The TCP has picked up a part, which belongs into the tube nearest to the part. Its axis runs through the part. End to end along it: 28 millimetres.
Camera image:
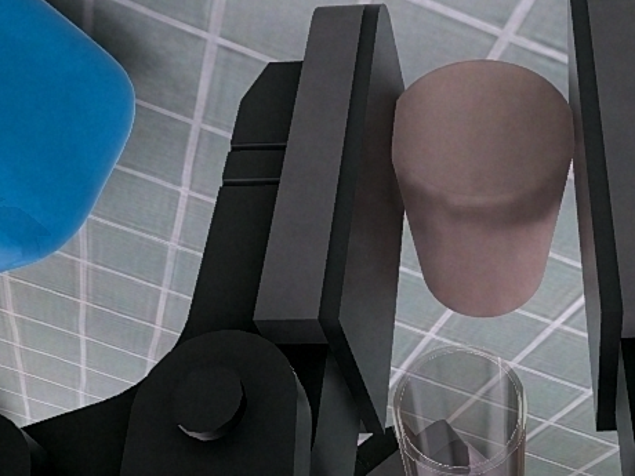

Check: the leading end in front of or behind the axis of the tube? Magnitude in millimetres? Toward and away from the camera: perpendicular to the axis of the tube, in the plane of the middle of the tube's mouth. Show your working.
Leading end at (482, 265), tube at (459, 405)
Gap along the axis ≈ 23.7 mm
Pushed straight in, it lands at (485, 348)
Its miss has a component of 55.4 px away from the viewer
Scale that way ≈ 6.58 px/mm
Offset = 55.4 / 6.58 = 8.4 mm
Answer: behind, 8.4 mm

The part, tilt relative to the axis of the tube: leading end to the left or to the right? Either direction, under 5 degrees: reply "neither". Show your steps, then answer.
Leading end at (482, 265)
20 mm back along its center line: (481, 169)
If it were straight, that would be at (479, 171)
The difference has a component of 2.1 px to the right
At about 9.16 px/mm, that's 2.1 / 9.16 = 0.2 mm
Its back end leans asin(0.2 / 20) = 1° that way, so its leading end points to the left
Answer: neither

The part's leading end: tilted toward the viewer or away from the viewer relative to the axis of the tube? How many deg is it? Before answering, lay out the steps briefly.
Leading end at (482, 265)
20 mm back along its center line: (481, 169)
If it were straight, that would be at (479, 171)
The difference has a component of 2.6 px away from the viewer
At about 7.39 px/mm, that's 2.6 / 7.39 = 0.4 mm
Its back end leans asin(0.4 / 20) = 1° that way, so its leading end points toward the viewer
Answer: toward, 1 degree
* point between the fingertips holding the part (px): (482, 107)
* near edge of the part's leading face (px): (487, 320)
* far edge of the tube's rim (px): (456, 349)
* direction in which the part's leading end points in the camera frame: [0.05, 0.63, 0.78]
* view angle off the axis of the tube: 22 degrees
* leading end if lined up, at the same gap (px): (451, 328)
